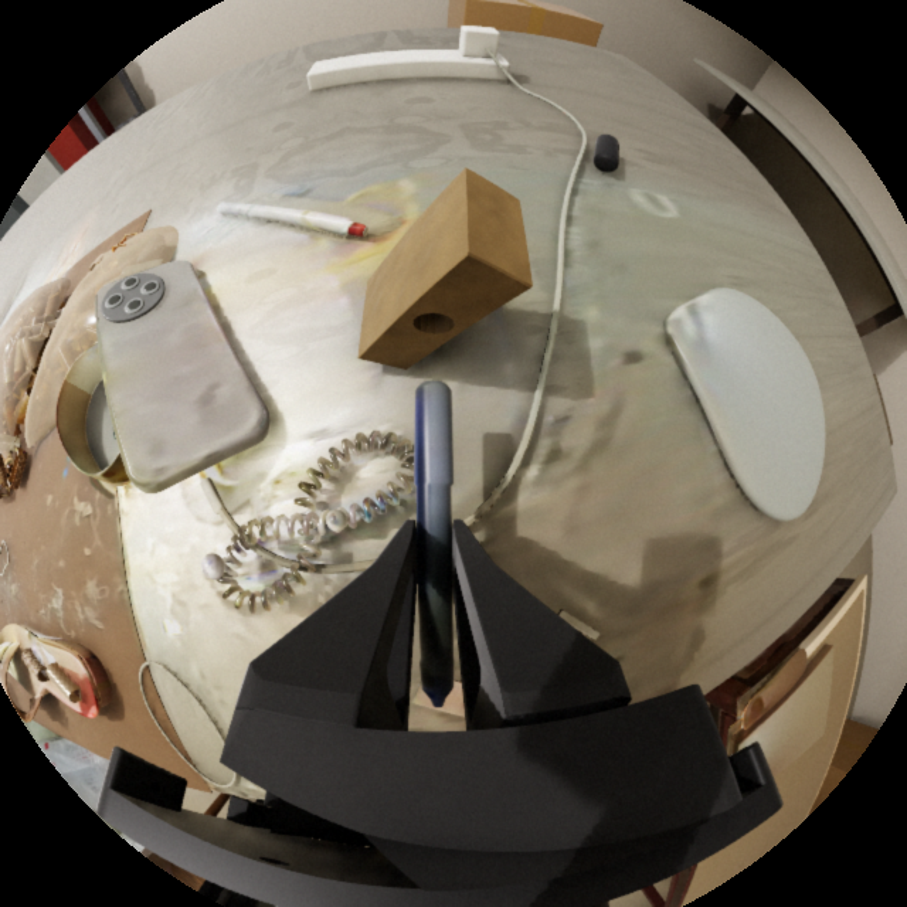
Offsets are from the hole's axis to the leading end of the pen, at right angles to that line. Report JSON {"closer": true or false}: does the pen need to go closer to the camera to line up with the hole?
{"closer": true}
